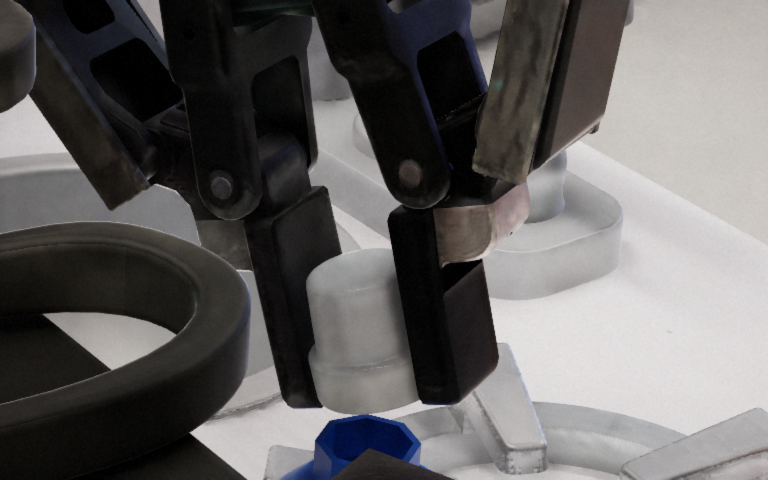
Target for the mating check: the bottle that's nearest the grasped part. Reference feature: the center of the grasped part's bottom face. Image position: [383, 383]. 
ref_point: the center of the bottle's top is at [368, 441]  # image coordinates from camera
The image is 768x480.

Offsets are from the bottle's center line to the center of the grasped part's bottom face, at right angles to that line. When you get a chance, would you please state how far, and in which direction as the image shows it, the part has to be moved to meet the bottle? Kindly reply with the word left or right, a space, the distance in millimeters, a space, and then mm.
left 2.2 mm

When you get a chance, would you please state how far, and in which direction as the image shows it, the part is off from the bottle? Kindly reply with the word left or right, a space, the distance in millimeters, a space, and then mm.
right 2.2 mm

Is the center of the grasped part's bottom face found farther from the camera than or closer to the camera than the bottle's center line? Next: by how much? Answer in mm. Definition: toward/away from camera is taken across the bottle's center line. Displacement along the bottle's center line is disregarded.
0.2 mm closer

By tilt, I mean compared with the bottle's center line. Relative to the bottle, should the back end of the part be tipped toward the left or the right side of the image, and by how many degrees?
Toward the right side, 15 degrees

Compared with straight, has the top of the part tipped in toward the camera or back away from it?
It has tipped 5 degrees back away from the camera.

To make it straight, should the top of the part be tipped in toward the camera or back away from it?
It should be tipped 5 degrees in toward the camera.

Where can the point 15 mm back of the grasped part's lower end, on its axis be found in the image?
[366, 311]

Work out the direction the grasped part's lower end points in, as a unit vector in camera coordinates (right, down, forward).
[0.21, 0.90, 0.37]

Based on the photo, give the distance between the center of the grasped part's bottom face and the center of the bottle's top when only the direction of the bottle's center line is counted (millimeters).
12.9

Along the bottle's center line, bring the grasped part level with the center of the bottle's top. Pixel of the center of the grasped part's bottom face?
[379, 442]

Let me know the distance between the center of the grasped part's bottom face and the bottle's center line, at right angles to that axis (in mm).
2.2

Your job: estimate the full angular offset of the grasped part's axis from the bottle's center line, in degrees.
16
